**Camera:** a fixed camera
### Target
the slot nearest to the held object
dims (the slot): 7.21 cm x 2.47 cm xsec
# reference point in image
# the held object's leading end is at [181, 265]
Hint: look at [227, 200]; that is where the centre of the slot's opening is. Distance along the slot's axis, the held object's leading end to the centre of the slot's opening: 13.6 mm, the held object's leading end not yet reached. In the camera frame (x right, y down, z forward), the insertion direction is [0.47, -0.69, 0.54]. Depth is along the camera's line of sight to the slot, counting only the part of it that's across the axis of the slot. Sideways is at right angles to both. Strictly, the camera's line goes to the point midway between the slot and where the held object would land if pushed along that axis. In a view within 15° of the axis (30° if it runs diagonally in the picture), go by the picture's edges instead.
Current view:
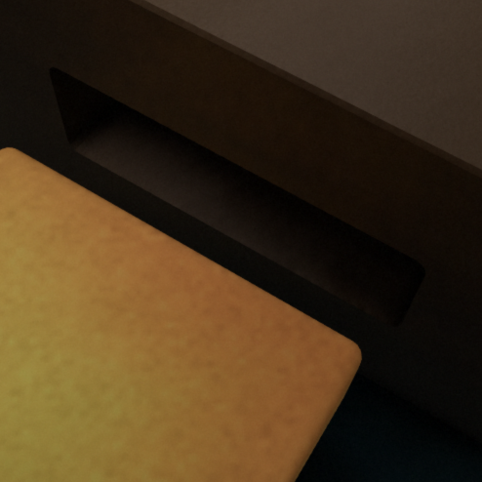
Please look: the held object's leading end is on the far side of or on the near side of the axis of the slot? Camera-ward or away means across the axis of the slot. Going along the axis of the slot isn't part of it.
far side
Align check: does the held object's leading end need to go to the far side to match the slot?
no
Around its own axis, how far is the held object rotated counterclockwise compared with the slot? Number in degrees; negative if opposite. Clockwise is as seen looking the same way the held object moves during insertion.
-1.4
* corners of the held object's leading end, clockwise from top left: [5, 138], [368, 345], [347, 387], [29, 201]
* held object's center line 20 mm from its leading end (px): [104, 366]
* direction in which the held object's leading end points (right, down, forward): [0.47, -0.70, 0.54]
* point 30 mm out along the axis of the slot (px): [118, 341]
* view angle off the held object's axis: 69.5 degrees
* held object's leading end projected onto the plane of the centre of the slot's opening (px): [226, 207]
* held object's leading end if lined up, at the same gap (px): [181, 259]
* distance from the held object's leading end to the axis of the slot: 2 mm
